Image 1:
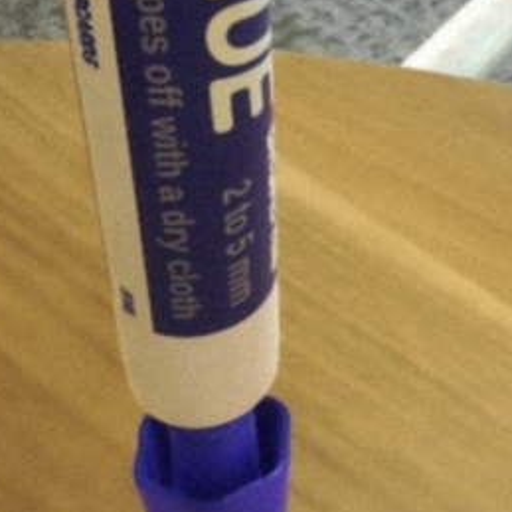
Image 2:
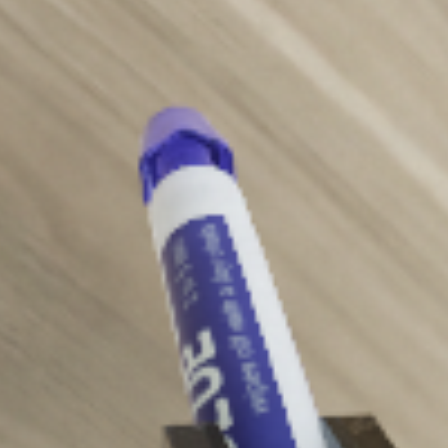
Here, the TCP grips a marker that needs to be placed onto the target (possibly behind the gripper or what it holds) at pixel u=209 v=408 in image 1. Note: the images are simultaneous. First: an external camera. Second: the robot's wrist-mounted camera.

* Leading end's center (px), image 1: (203, 364)
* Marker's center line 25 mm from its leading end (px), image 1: (190, 224)
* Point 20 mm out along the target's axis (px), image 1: (196, 283)
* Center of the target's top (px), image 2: (191, 189)
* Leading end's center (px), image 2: (195, 206)
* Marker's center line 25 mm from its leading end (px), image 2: (217, 283)
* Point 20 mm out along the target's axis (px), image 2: (203, 229)
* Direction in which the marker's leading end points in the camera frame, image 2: [-0.01, -0.58, 0.81]
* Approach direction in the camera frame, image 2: [0.04, -0.44, 0.90]
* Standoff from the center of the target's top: 7.8 mm
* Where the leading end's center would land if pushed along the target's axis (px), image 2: (190, 190)
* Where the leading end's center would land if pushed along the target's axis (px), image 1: (208, 410)
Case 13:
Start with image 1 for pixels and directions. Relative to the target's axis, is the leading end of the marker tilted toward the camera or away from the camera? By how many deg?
10 deg away
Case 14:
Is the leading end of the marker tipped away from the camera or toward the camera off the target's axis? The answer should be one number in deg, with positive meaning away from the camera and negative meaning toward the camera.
10
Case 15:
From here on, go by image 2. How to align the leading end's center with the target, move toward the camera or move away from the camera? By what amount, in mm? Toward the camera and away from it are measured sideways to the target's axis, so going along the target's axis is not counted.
0.3 mm toward
